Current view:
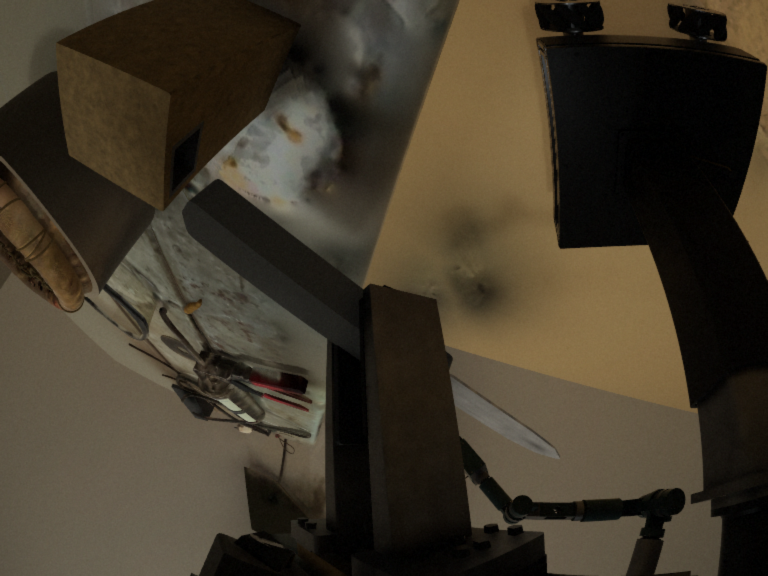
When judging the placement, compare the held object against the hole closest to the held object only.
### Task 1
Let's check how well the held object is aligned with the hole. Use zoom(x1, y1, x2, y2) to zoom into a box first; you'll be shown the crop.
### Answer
zoom(40, 40, 400, 400)
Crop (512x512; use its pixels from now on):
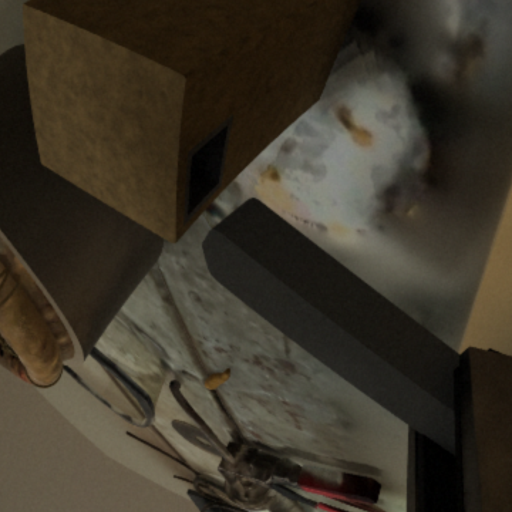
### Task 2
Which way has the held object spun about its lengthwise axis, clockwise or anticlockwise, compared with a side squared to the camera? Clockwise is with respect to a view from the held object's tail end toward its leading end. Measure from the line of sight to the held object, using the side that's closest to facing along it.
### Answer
clockwise
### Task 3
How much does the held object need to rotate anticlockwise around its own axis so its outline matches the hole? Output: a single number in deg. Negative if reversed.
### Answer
-1
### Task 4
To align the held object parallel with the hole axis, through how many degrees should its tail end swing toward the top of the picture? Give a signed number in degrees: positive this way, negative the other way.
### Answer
8
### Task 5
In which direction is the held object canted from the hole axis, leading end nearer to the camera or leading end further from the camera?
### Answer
further
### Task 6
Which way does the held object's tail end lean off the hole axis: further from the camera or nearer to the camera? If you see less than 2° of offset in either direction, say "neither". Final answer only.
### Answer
nearer
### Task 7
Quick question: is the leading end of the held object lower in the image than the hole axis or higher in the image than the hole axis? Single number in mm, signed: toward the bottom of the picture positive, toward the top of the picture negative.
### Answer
9.7
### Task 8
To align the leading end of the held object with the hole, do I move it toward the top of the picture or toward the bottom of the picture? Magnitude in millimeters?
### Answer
up, 9.7 mm
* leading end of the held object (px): [220, 228]
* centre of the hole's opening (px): [206, 170]
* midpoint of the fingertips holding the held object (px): [482, 390]
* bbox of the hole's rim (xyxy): [187, 124, 228, 215]
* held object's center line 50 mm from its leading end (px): [397, 364]
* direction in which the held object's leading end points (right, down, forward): [-0.78, -0.59, -0.20]
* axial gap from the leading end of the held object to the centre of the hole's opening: 10.6 mm
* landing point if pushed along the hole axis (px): [183, 208]
